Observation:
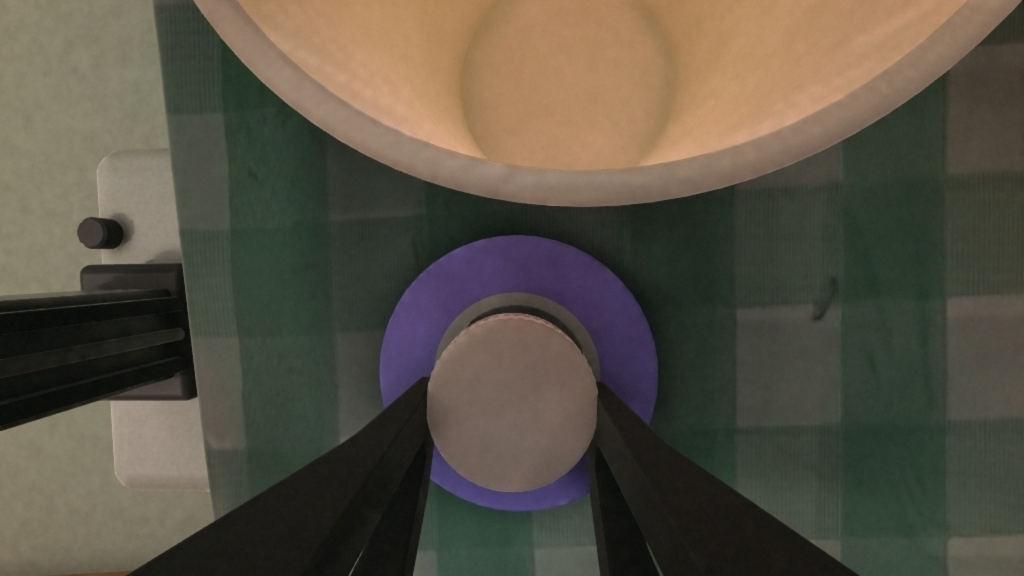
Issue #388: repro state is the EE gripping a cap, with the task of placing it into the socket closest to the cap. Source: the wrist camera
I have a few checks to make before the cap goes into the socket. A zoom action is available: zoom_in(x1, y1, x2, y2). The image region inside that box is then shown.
zoom_in(400, 280, 660, 540)
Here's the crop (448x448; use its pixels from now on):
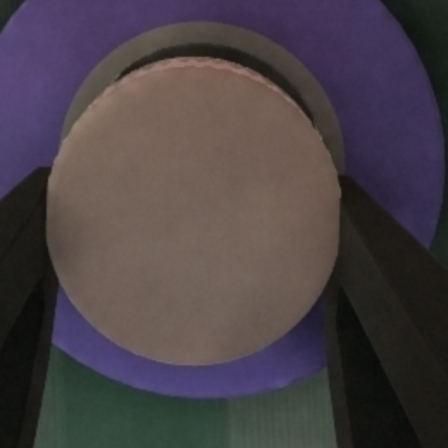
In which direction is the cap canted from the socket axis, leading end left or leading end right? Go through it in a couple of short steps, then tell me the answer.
Leading end at (193, 191)
10 mm back along its center line: (193, 205)
If it were straight, that would be at (188, 211)
The difference has a component of 4.9 px right
At about 7.7 px/mm, that's 4.9 / 7.7 = 0.6 mm
Its tail end leans asin(0.6 / 10) = 3° that way, so its leading end points left
Answer: left
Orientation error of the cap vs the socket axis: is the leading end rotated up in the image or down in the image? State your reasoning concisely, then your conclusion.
Leading end at (193, 191)
10 mm back along its center line: (193, 205)
If it were straight, that would be at (188, 211)
The difference has a component of 5.5 px up in the image
At about 7.62 px/mm, that's 5.5 / 7.62 = 0.7 mm
Its tail end leans asin(0.7 / 10) = 4° that way, so its leading end points down in the image
Answer: down
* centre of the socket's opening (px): (200, 164)
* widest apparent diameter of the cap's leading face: 270 px
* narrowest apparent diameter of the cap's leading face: 267 px
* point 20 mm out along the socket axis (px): (191, 198)
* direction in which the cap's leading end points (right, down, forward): [0.00, 0.02, 1.00]
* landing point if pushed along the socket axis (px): (199, 166)
